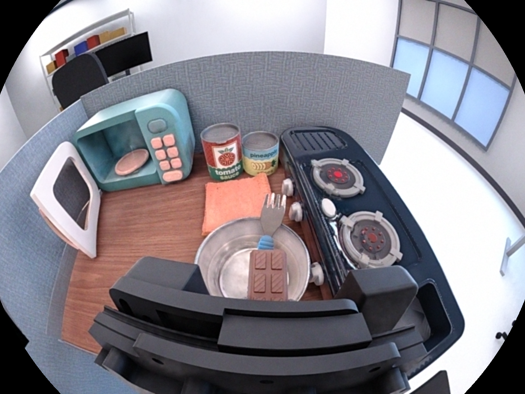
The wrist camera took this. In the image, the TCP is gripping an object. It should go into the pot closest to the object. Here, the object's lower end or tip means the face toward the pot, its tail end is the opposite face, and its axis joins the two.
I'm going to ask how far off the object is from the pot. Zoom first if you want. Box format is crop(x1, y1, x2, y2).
crop(160, 120, 420, 380)
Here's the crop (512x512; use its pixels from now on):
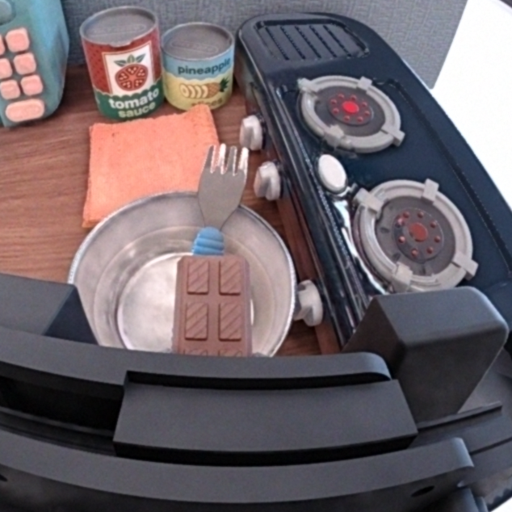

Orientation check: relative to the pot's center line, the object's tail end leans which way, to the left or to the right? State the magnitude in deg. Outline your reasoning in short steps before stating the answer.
Lower end at (212, 328)
10 mm back along its center line: (213, 322)
If it were straight, that would be at (212, 322)
The difference has a component of 0.6 px to the right
At about 2.41 px/mm, that's 0.6 / 2.41 = 0.2 mm
Its tail end leans asin(0.2 / 10) = 1° that way, so its lower end points to the left
=> Right, 1°

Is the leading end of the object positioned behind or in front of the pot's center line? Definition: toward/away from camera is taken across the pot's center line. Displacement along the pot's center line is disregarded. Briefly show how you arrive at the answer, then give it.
Lower end at (212, 328), pot at (179, 282)
Gap along the axis ≈ 13.2 mm
Pushed straight in, it lands at (212, 336)
Its miss has a component of 56.4 px toward the viewer
Scale that way ≈ 1.89 px/mm
Offset = 56.4 / 1.89 = 29.8 mm
=> In front

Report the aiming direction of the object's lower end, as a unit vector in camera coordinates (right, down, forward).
[-0.01, 0.67, 0.74]

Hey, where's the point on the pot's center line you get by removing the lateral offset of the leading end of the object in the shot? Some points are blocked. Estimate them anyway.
(178, 271)

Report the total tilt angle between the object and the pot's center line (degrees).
1°
